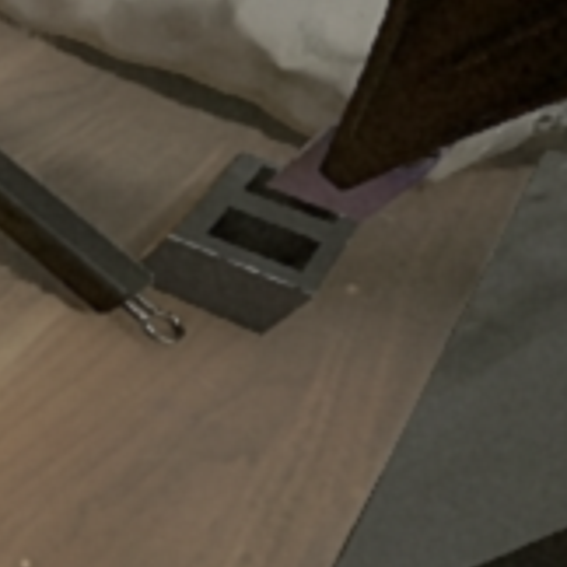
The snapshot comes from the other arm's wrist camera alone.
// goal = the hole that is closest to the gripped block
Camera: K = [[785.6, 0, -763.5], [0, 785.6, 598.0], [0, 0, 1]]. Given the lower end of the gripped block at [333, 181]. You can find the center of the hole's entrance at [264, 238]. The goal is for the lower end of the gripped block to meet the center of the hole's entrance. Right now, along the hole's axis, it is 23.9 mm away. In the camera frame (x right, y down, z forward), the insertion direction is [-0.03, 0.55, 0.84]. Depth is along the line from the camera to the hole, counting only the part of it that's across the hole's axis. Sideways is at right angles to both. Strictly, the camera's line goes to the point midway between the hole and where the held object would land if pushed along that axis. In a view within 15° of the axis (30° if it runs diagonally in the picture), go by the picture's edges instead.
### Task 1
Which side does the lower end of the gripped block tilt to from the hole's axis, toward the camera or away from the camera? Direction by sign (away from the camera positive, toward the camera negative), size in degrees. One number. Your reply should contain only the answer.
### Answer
+14

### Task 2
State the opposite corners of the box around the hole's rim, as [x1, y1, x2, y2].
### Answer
[205, 205, 322, 272]

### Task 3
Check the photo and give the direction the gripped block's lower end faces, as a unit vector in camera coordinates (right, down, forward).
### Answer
[0.14, 0.40, 0.91]

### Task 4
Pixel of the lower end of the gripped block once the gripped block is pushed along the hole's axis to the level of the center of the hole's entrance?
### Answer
[264, 238]
